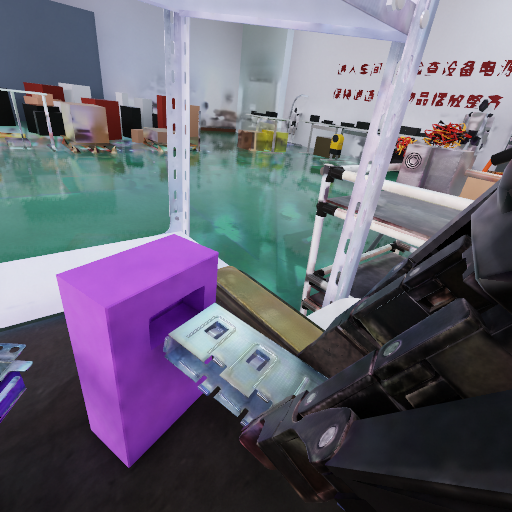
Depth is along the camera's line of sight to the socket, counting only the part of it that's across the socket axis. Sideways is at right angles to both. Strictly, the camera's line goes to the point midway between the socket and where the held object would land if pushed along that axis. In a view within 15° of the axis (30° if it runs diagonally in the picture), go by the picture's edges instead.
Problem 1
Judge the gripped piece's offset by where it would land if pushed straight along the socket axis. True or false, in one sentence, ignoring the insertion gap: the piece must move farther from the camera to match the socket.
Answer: False, it must not move farther from the camera.
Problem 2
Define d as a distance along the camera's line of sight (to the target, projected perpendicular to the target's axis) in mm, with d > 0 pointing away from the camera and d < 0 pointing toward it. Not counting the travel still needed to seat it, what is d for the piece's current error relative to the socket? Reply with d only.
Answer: 2.8
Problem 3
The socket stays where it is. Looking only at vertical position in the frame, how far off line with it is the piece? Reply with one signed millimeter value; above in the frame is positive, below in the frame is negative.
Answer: -2.1 mm
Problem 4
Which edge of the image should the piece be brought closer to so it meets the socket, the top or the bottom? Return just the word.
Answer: top
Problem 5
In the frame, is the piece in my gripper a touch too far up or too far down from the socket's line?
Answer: down
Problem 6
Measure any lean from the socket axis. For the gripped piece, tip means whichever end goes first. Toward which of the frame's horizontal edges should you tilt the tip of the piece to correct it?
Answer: Toward the bottom edge
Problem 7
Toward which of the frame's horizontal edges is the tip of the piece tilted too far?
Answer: Toward the top edge
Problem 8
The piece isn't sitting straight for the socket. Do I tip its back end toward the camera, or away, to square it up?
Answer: Toward
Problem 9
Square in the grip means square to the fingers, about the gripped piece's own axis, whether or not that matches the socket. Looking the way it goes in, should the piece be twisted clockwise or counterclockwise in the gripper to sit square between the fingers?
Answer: It should be twisted counterclockwise in the gripper.
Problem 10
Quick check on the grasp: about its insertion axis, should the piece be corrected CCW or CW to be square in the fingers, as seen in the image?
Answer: CCW
